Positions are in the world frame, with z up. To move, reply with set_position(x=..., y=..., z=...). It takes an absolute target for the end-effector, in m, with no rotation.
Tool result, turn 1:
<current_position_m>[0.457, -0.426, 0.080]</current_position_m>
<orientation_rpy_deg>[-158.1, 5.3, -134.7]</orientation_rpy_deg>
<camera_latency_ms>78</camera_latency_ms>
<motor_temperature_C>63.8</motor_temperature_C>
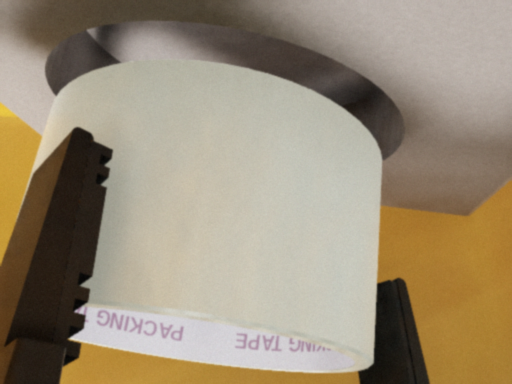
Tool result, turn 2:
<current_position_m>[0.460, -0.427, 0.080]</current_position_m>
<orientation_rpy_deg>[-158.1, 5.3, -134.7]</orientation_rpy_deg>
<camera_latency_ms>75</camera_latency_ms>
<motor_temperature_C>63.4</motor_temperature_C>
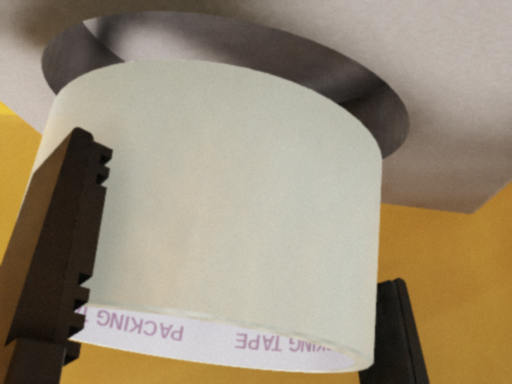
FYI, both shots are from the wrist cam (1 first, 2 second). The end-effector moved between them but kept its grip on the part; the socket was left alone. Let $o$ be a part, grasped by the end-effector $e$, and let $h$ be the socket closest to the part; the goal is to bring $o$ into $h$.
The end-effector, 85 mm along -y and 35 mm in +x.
set_position(x=0.495, y=-0.512, z=0.080)
